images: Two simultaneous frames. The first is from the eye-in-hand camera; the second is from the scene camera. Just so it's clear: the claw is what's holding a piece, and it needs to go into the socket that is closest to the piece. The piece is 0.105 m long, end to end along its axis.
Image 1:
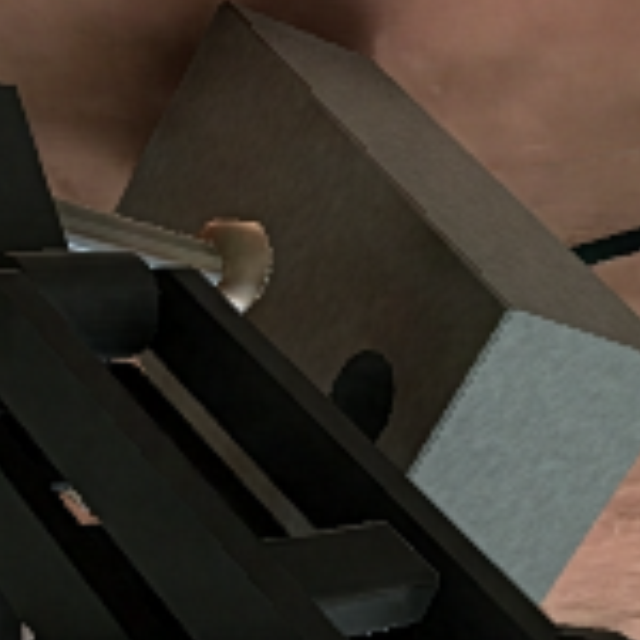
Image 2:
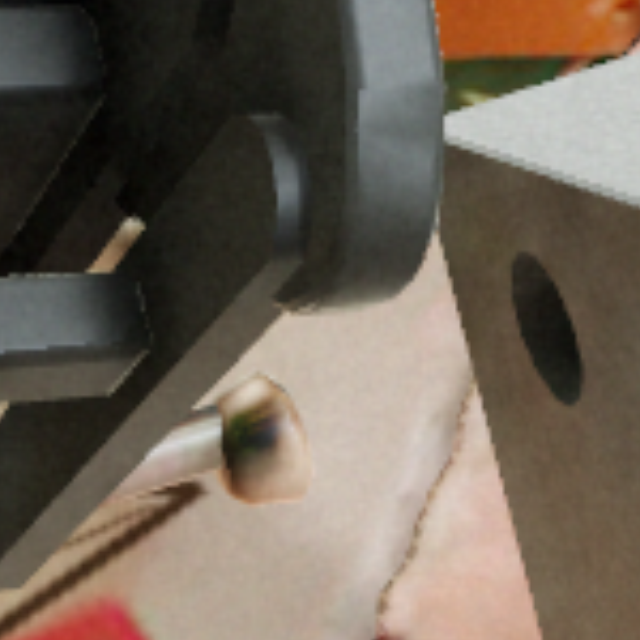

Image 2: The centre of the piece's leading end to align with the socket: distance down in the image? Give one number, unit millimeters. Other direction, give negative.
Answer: -0.7
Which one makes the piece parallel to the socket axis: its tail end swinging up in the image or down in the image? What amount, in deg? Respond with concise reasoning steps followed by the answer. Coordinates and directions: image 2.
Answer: Leading end at (294, 430)
10 mm back along its center line: (154, 475)
If it were straight, that would be at (155, 480)
The difference has a component of 5.0 px up in the image
At about 15.08 px/mm, that's 5.0 / 15.08 = 0.3 mm
Its tail end leans asin(0.3 / 10) = 2° that way, so its leading end points down in the image
Answer: 2° down
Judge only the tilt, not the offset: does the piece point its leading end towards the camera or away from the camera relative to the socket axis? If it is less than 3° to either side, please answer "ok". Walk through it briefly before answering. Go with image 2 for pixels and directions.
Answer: If it were straight, the piece would be seen about 78° from end-on
It's seen about 77° from end-on
Its tail end leans 78 - 77 = 1° towards the camera, so its leading end points away from the camera
Answer: ok
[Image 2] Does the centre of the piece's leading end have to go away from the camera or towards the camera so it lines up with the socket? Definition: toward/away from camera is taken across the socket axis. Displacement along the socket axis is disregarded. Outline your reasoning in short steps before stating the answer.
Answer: Image 2: leading end at (294, 430), socket at (546, 329)
Image 1: leading end at (249, 272), socket at (359, 402)
Let g be the gap along the axis, d the offset away from image 2's camera, and s the offset downward in image 2
s ≈ 0.7 mm
In image 2 it looks 18.4 mm out along the axis: 0.95 g + 0.32 d = 18.4
In image 1 it looks -8.9 mm across the axis (down is positive): -0.99 d - 0.12 s = -8.9
Solving: g = 16.4 mm, d = 8.9 mm
Answer: Towards
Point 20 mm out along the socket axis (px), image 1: (189, 353)
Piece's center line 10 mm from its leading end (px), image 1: (159, 246)
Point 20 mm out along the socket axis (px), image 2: (265, 428)
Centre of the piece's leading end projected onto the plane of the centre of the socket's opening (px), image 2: (511, 353)
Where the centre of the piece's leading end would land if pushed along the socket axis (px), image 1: (385, 315)
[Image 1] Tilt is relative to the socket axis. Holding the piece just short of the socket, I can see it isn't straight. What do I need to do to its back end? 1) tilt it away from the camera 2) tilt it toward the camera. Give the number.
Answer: 1
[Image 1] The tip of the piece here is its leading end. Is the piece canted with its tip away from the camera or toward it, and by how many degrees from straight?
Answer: Tip away from the camera, 2°
